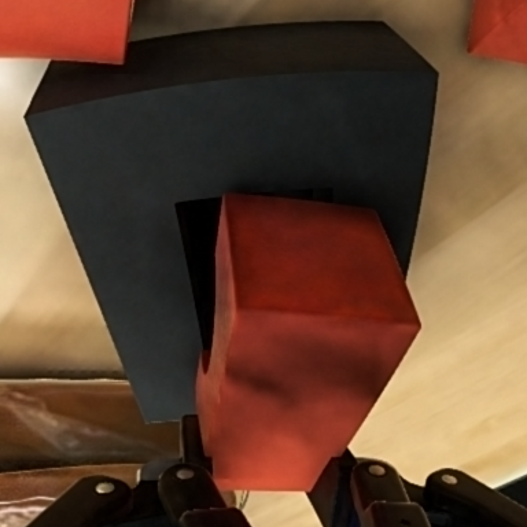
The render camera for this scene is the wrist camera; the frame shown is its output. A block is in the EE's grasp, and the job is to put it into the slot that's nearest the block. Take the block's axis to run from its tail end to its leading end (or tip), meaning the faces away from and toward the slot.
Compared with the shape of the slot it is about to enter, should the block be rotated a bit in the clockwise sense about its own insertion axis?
No
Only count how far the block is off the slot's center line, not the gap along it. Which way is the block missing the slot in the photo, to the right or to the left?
It's missing it to the right.
